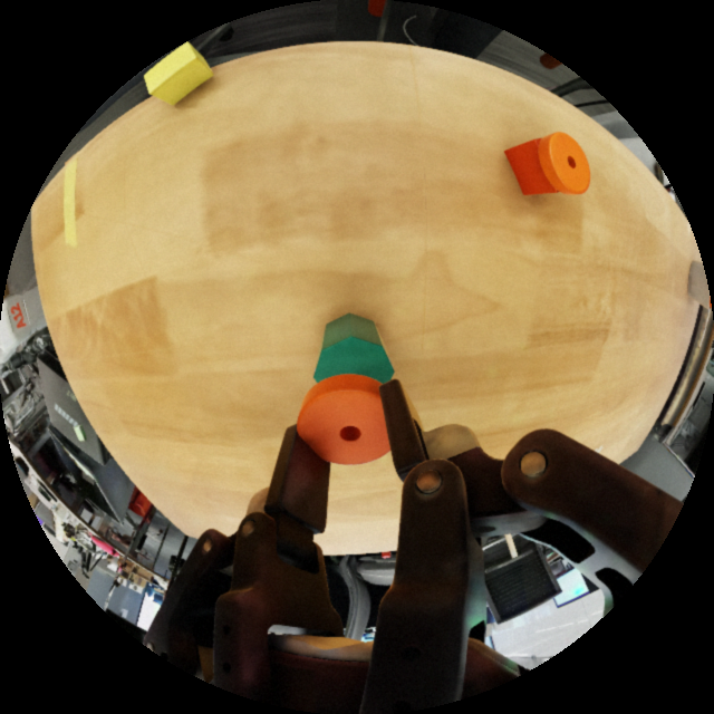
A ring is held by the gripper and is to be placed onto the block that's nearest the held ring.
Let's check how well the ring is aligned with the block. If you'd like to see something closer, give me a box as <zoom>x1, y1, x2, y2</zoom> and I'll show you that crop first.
<zoom>230, 280, 440, 490</zoom>
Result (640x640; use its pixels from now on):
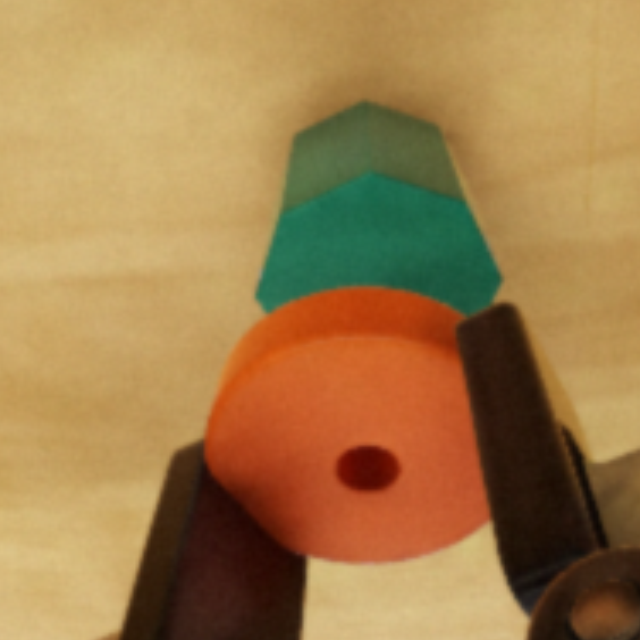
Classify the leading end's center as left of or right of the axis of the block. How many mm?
left, 3 mm
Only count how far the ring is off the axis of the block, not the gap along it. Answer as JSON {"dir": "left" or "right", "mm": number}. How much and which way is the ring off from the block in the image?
{"dir": "left", "mm": 3}
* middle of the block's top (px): (378, 290)
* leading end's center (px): (365, 412)
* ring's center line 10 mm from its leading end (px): (365, 468)
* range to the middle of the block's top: 12.0 cm
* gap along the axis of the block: 31 mm
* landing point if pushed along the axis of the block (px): (360, 285)
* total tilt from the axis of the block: 2 deg
